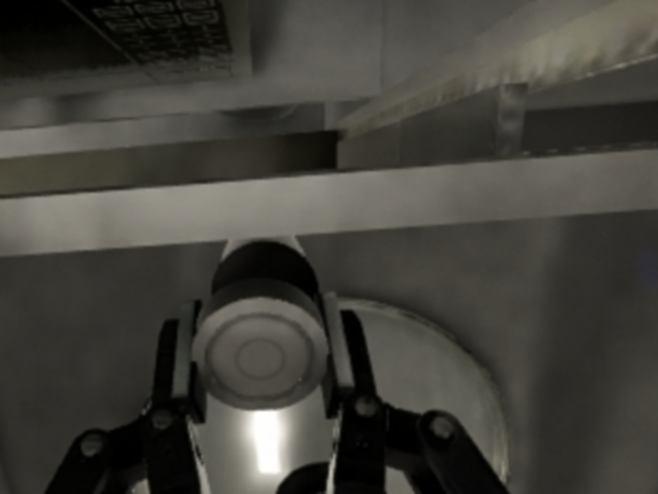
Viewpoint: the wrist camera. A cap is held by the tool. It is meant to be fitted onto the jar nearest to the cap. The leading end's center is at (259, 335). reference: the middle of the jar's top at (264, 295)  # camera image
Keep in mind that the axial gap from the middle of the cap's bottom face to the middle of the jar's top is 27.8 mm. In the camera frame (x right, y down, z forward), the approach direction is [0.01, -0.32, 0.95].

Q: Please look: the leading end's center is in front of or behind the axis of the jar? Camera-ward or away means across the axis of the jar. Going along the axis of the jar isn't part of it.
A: Behind
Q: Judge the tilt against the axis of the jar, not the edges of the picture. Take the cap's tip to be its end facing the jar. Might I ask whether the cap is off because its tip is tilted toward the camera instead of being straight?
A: Yes
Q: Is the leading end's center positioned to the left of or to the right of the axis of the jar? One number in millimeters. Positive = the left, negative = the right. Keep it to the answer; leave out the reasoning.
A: 2.2
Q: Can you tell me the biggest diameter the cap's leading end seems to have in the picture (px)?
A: 128
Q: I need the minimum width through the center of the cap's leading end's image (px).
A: 107
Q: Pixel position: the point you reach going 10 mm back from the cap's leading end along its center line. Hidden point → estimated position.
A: (260, 354)
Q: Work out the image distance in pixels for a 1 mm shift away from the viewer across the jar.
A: 2.6
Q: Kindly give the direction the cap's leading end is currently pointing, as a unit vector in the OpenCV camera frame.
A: [0.00, -0.51, 0.86]
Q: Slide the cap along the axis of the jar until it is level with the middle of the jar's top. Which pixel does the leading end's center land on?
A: (259, 309)
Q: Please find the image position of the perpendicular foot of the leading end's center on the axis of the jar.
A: (266, 319)
